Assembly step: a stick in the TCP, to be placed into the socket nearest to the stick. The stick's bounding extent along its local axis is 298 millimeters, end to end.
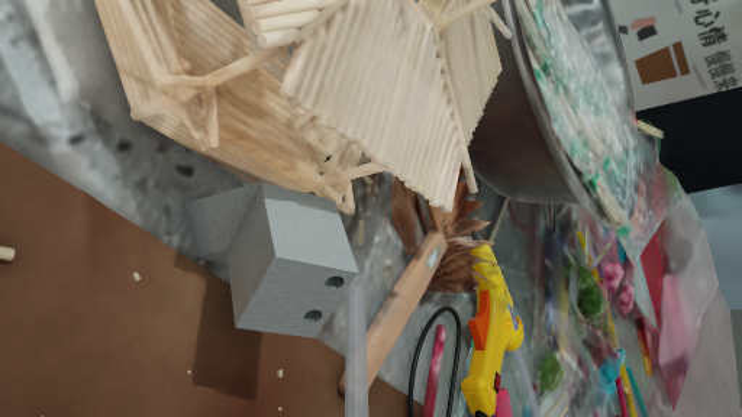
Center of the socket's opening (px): [334, 282]
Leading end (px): [355, 292]
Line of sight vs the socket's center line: 49°
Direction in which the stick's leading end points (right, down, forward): [-0.03, -0.46, 0.89]
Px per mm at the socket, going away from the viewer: 1.6
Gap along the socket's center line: 8 mm
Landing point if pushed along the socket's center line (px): [350, 276]
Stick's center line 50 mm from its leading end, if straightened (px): [390, 403]
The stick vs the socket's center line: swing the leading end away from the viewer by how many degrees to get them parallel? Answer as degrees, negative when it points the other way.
-16
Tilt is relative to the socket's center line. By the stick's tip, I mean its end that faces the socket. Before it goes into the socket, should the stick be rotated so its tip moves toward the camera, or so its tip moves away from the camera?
It should be rotated so its tip moves toward the camera.
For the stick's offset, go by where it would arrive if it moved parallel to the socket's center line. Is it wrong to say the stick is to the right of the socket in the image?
No
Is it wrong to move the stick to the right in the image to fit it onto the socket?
Yes
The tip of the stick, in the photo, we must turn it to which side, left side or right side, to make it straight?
left
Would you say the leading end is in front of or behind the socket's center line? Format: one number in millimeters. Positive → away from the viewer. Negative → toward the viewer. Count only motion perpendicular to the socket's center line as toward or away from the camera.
-1
